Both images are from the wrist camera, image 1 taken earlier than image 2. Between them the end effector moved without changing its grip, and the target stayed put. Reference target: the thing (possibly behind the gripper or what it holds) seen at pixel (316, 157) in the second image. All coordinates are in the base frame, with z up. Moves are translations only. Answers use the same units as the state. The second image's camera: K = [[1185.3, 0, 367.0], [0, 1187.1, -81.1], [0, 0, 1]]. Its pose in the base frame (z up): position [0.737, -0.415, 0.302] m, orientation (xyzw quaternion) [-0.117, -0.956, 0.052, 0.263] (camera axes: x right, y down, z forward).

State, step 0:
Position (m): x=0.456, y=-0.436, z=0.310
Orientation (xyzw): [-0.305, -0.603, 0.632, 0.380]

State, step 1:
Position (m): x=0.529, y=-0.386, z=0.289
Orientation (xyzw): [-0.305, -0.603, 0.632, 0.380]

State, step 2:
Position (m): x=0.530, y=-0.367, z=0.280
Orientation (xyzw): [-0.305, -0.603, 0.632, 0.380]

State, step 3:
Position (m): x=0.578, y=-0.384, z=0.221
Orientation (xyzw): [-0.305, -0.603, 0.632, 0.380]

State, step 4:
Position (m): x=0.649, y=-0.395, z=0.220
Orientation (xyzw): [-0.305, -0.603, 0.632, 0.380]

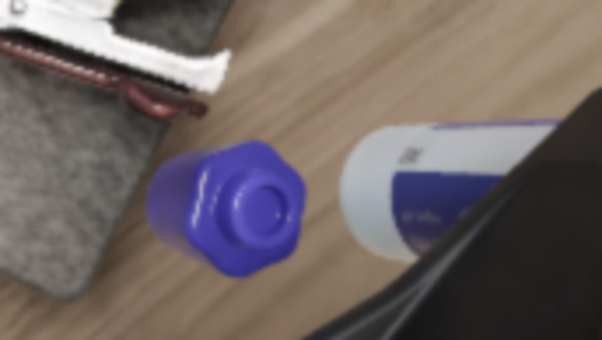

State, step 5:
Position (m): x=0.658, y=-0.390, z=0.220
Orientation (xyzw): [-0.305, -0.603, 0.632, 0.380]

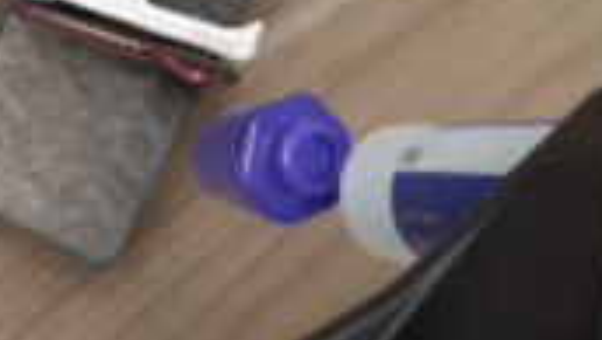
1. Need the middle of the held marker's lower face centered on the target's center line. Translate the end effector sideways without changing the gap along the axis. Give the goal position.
x=0.662, y=-0.396, z=0.220
